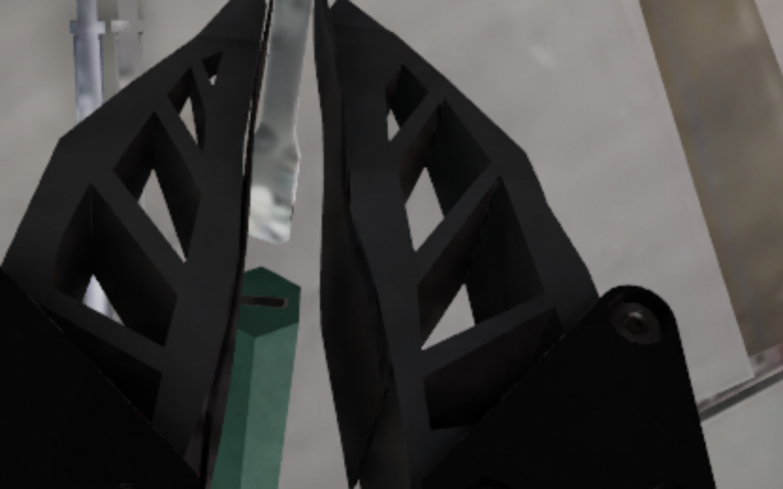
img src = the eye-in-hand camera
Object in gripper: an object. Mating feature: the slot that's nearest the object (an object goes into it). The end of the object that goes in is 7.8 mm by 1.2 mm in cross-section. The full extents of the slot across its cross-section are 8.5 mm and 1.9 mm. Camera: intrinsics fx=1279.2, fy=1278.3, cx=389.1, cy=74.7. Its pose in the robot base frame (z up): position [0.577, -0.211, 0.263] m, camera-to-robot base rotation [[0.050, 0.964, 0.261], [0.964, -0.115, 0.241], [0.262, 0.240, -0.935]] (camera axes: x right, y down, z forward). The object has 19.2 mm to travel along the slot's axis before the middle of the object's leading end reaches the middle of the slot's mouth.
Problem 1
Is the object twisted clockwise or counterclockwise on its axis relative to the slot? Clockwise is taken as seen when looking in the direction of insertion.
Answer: Clockwise
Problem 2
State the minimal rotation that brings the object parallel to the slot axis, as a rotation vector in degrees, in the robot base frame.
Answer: [0, -2, 1]
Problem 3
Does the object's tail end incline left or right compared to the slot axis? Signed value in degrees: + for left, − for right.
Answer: -1
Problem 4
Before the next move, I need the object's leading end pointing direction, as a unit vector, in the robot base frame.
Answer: [0.89, -0.07, -0.46]
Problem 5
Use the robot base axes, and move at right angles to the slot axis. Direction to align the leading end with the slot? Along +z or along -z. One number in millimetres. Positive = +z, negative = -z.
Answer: -3.5
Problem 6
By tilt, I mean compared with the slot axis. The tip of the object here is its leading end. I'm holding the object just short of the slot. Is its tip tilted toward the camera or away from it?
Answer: Away from the camera.
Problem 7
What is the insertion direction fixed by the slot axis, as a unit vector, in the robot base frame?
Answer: [0.90, -0.06, -0.42]
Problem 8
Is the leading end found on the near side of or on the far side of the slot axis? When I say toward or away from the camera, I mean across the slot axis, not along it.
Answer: Near side
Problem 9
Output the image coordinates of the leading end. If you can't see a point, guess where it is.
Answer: (263,238)
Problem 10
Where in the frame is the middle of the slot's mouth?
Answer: (258,301)
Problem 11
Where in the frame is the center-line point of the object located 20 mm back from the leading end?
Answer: (275,146)
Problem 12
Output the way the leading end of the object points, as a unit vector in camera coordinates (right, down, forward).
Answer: [-0.15, 0.75, 0.64]
